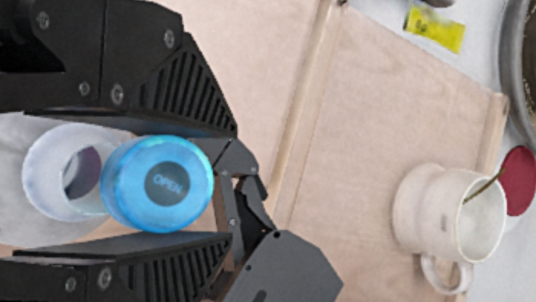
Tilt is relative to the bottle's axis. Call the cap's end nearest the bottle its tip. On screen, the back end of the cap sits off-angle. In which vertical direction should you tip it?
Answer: Down

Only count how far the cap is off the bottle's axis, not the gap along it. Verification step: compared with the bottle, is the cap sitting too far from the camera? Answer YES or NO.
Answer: YES

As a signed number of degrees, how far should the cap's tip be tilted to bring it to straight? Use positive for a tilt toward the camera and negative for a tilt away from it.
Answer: +11°
